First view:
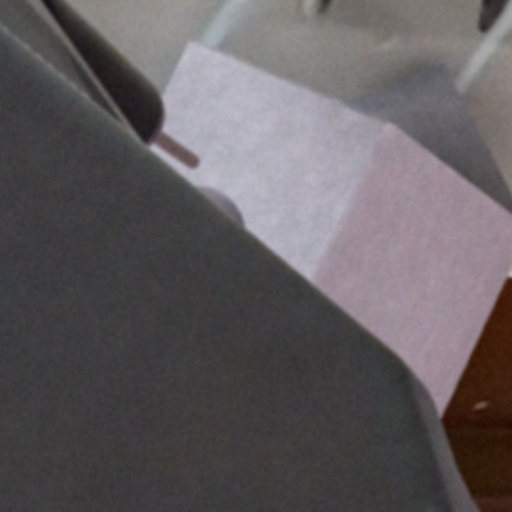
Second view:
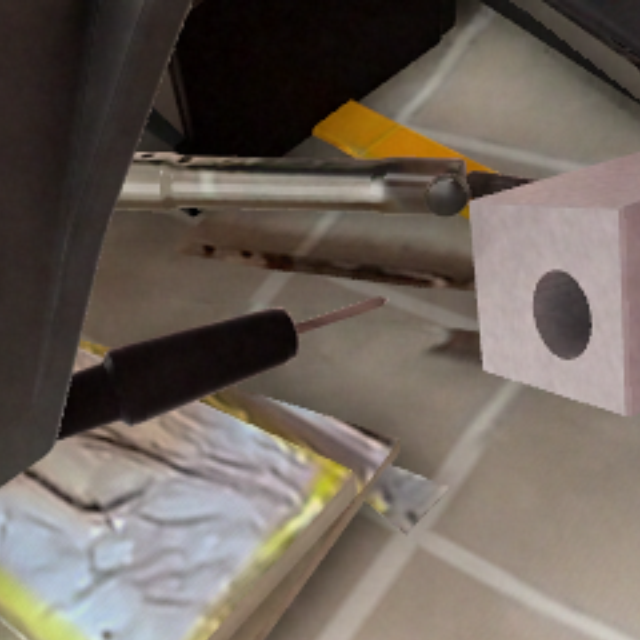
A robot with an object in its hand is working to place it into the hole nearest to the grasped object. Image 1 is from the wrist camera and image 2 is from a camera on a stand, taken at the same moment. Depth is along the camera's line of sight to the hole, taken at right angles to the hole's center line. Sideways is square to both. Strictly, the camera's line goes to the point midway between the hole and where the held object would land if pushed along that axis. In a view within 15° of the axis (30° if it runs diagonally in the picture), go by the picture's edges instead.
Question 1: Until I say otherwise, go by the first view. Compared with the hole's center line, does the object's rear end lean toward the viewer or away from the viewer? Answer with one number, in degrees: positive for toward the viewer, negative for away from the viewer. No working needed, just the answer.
-3

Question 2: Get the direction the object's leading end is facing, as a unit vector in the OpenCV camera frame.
[0.50, 0.37, 0.78]

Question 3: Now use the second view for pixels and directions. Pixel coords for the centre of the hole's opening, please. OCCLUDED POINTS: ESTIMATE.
(561,315)

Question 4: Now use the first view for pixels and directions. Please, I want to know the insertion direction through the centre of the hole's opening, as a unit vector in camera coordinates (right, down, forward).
[0.48, 0.31, 0.82]

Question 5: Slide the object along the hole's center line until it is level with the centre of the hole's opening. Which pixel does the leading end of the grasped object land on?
(274,208)

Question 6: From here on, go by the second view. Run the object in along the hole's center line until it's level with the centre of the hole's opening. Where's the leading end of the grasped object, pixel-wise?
(525,259)

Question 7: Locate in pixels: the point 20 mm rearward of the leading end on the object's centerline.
(238,349)

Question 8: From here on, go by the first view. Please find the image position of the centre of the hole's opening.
(194,241)

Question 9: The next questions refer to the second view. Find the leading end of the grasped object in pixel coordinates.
(390,298)

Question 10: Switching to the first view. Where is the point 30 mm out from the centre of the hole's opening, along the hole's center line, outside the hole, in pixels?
(51,172)

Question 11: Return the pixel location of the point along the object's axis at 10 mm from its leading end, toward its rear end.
(149,132)

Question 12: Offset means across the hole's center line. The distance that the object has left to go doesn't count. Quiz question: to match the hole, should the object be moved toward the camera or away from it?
Away from it

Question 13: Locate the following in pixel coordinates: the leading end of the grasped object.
(199,166)

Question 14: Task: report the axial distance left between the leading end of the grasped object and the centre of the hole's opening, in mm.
17.9 mm
